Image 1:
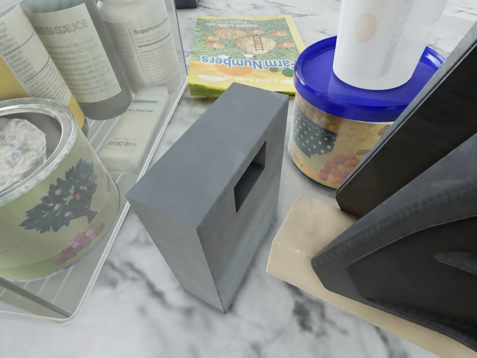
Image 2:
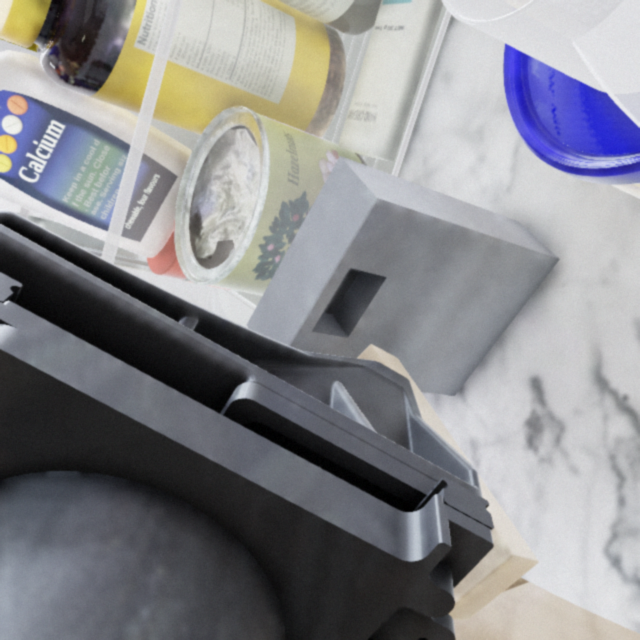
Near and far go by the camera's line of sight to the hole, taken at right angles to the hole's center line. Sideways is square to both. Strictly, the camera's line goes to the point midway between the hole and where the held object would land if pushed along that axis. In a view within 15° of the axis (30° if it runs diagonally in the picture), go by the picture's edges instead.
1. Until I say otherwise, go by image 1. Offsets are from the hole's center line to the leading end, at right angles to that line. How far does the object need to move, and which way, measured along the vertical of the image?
13.4 mm toward the top
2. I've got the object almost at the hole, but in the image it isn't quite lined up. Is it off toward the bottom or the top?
bottom
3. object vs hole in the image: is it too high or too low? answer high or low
low
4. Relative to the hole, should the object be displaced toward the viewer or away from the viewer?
Away from the viewer
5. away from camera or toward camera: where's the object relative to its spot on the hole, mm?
toward camera, 5.8 mm
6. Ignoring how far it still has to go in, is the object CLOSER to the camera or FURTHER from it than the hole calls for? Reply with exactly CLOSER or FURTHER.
CLOSER
